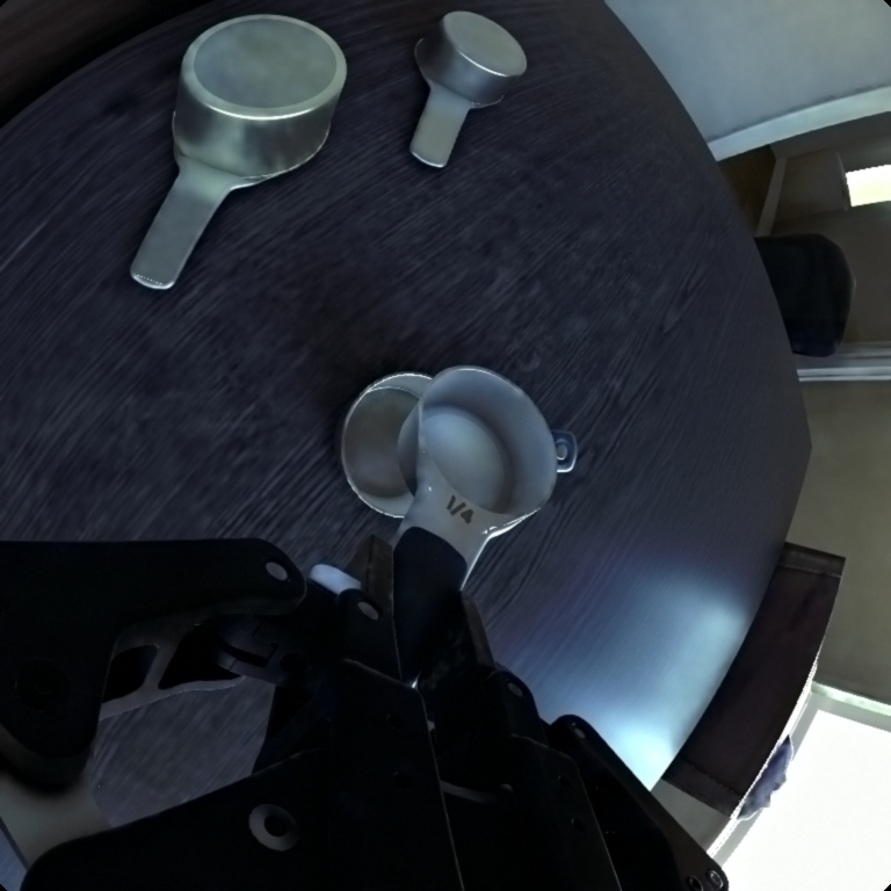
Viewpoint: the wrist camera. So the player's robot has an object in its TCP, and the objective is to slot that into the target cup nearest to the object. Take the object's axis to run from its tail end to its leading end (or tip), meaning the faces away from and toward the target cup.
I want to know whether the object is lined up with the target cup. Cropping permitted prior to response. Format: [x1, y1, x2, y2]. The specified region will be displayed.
[270, 350, 550, 630]
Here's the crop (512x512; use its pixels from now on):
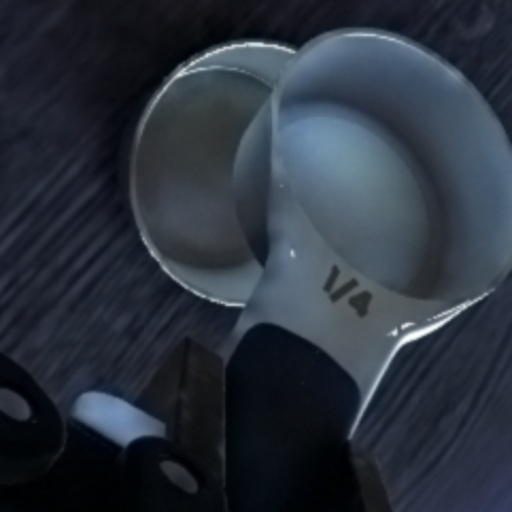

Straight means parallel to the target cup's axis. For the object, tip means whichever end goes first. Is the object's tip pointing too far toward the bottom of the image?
Yes

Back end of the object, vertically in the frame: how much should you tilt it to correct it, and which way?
28°, down

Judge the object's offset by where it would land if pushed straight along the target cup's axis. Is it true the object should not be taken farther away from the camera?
Yes

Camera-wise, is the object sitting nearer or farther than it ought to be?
farther

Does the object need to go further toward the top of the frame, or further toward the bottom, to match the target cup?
Further toward the top

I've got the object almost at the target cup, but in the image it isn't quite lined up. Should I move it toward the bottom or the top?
top

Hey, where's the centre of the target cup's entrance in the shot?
(260, 174)

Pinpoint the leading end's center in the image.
(345, 207)

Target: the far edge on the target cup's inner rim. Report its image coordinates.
(368, 192)

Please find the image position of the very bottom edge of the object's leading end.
(357, 328)

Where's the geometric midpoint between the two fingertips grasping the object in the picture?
(247, 443)

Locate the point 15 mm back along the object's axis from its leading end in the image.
(383, 178)

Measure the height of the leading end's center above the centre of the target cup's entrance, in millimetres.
28 mm

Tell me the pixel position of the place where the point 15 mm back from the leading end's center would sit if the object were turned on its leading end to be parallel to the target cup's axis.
(383, 213)

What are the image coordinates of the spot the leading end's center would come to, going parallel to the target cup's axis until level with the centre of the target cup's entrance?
(289, 196)
